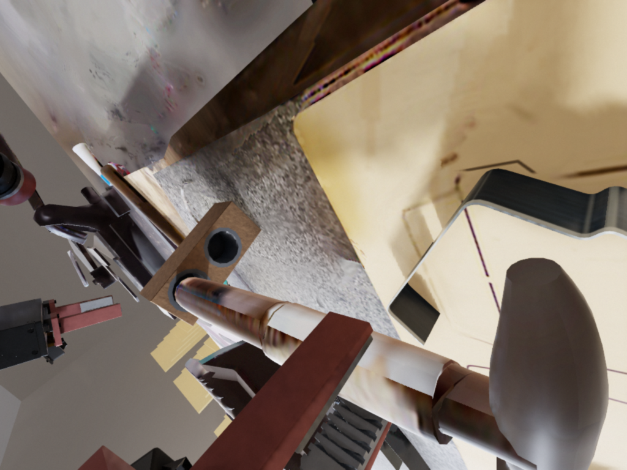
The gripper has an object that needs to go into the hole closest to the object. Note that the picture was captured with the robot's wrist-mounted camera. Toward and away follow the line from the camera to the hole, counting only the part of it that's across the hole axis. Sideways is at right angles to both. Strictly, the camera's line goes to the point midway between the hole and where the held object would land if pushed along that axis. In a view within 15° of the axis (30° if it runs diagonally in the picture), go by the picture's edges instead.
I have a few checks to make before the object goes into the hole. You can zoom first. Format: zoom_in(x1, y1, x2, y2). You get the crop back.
zoom_in(140, 230, 260, 350)
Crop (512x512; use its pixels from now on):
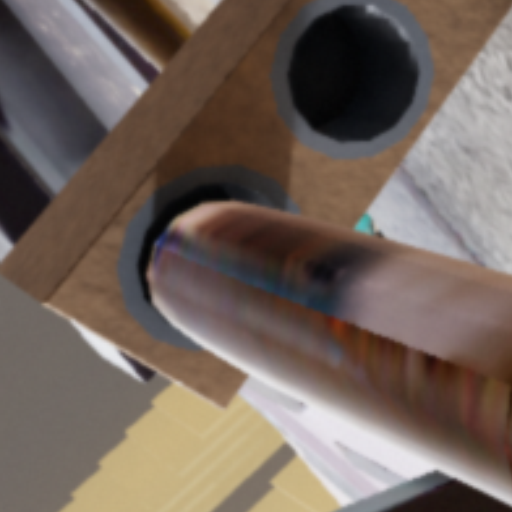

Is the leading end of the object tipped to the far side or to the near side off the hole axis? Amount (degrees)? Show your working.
Leading end at (215, 265)
50 mm back along its center line: (325, 312)
If it were straight, that would be at (326, 315)
The difference has a component of 1.9 px to the near side
At about 5.48 px/mm, that's 1.9 / 5.48 = 0.3 mm
Its back end leans asin(0.3 / 50) = 0° that way
Answer: 0°

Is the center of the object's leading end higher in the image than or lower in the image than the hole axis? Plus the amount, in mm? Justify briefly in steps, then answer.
Leading end at (215, 265), hole at (216, 257)
Gap along the axis ≈ 0.8 mm
Pushed straight in, it lands at (213, 265)
Its miss has a component of 8.7 px toward the bottom of the picture
Scale that way ≈ 5.45 px/mm
Offset = 8.7 / 5.45 = 1.6 mm
Answer: Lower, 1.6 mm
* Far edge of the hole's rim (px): (280, 285)
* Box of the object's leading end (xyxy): [146, 200, 279, 332]
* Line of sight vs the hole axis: 23°
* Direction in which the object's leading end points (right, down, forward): [-0.67, -0.01, 0.74]
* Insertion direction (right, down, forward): [-0.67, -0.02, 0.74]
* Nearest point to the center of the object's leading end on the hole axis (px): (218, 257)
